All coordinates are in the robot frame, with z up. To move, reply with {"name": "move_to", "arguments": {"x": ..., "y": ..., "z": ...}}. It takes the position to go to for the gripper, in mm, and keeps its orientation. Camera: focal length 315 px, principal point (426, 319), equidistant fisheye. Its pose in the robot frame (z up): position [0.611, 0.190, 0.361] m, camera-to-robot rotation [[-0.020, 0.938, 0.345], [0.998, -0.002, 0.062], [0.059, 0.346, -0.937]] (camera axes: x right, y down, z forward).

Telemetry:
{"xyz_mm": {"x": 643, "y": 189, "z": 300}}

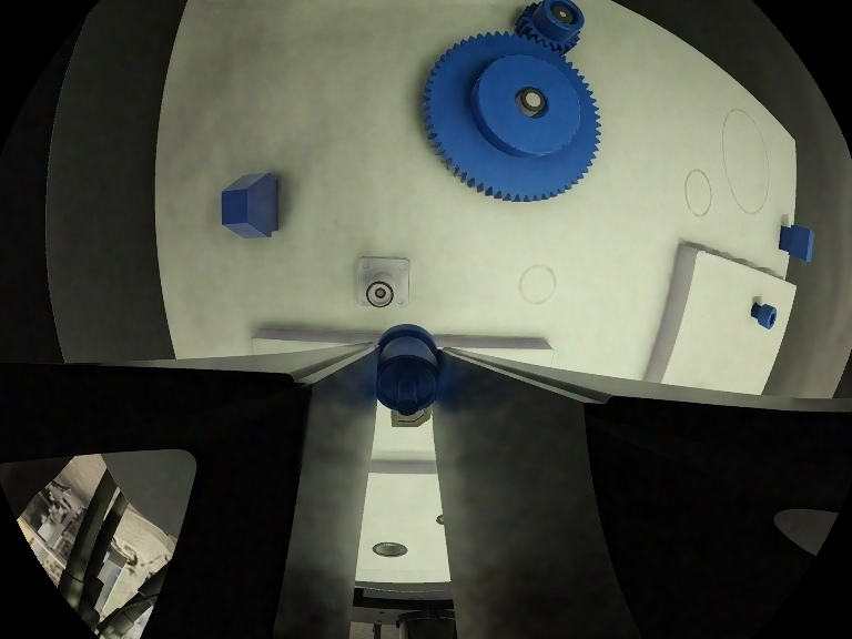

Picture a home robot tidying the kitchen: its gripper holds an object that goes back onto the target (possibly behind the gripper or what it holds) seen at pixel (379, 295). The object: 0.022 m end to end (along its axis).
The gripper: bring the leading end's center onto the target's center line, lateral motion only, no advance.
{"name": "move_to", "arguments": {"x": 636, "y": 181, "z": 300}}
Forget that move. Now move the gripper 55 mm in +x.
{"name": "move_to", "arguments": {"x": 698, "y": 189, "z": 300}}
